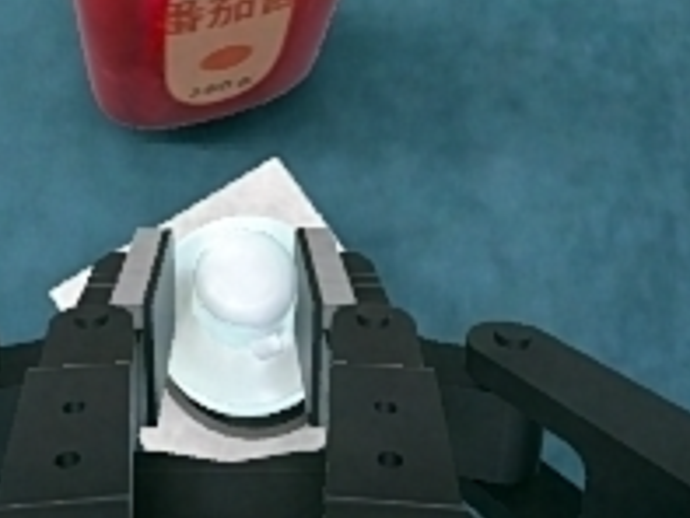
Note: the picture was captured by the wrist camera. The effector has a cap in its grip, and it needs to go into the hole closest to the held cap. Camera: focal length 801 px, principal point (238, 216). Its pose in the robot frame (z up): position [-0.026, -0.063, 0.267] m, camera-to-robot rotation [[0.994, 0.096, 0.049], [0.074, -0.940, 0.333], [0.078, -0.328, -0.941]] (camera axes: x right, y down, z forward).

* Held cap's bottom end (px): (247, 323)
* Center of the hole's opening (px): (252, 335)
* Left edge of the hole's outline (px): (161, 334)
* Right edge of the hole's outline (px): (342, 336)
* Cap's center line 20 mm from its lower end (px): (246, 297)
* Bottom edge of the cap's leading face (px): (248, 417)
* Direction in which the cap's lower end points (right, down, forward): [0.03, 0.38, 0.92]
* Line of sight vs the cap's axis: 15 deg
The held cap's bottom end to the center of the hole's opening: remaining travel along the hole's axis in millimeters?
Can't tell exactly from nearly end-on: roughly 5 to 25 mm. A side view would help.
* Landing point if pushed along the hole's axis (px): (243, 332)
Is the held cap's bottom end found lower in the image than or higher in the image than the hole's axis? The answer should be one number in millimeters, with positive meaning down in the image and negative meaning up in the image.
-0.6
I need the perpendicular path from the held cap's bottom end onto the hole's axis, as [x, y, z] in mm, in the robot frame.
[2.3, -0.4, 0.0]
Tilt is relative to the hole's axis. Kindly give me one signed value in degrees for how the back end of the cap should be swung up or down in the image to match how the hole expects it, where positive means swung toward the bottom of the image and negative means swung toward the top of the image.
+3°
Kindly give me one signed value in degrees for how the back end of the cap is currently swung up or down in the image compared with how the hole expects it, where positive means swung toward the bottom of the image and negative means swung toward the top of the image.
-3°
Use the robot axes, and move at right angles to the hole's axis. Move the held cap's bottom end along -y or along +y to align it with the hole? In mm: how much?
0.4 mm -y
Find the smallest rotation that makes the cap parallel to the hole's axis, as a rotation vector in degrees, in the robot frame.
[3, 6, 0]
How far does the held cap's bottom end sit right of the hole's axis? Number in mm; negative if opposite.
-2.3
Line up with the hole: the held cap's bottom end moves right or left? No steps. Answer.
Right
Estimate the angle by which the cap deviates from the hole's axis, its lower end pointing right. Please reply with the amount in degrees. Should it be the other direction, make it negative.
6
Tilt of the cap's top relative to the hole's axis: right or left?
Left
